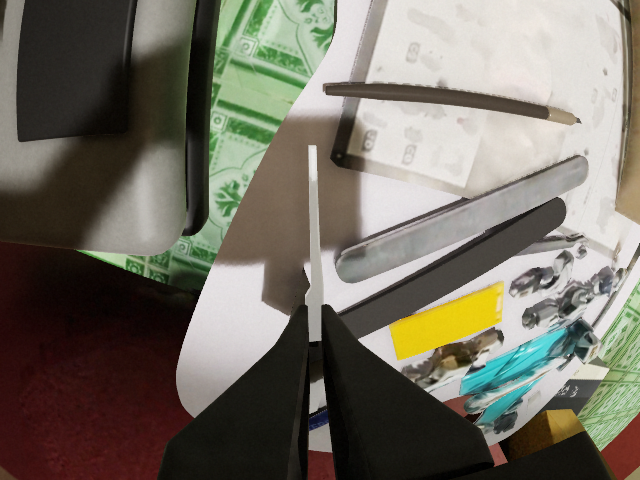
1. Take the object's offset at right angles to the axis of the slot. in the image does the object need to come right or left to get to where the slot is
left
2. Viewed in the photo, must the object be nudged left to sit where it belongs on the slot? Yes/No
Yes
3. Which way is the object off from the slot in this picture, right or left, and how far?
Right, 2 mm
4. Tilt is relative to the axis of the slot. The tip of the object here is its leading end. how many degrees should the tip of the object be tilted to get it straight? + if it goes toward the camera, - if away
+5°
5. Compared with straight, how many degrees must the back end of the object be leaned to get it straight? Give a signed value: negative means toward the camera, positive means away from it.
+5°
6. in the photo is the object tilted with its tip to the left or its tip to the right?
right
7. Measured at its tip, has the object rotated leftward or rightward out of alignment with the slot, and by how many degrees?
Rightward, 11°
